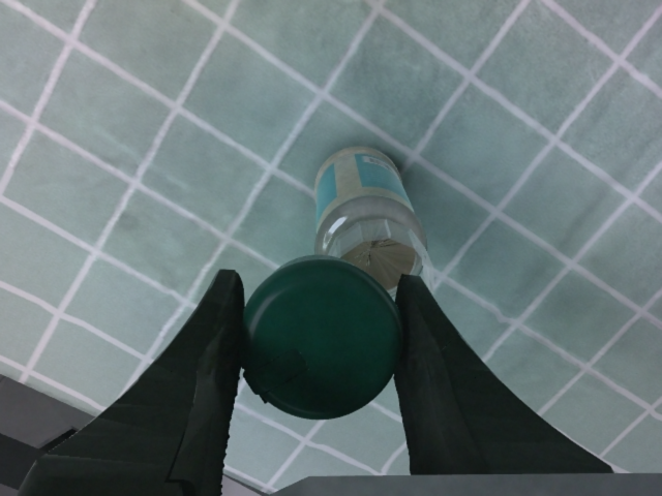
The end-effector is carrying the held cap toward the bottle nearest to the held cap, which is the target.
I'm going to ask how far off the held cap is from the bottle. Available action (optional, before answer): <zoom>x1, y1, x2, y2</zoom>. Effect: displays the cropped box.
<zoom>130, 96, 530, 496</zoom>
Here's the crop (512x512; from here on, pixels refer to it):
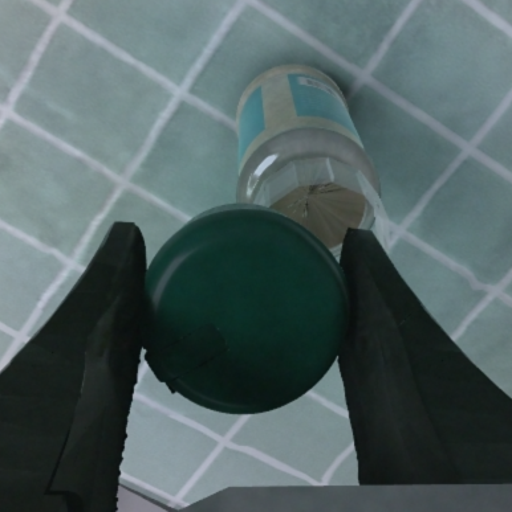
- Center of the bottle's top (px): [320, 242]
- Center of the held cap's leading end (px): [241, 283]
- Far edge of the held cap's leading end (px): [250, 361]
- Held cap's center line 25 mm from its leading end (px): [241, 323]
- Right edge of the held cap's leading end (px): [323, 274]
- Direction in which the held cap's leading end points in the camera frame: [-0.02, -0.15, 0.99]
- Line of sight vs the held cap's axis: 15.4°
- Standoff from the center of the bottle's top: 16 mm
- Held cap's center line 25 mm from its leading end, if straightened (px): [240, 357]
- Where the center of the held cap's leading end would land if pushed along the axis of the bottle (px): [241, 247]
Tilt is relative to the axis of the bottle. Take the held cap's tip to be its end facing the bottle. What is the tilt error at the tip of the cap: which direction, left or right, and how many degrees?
Left, 1.7°
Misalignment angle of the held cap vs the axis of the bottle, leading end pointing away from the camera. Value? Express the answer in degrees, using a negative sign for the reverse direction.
+14.2
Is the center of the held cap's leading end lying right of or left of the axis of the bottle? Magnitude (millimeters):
Left, 18 mm
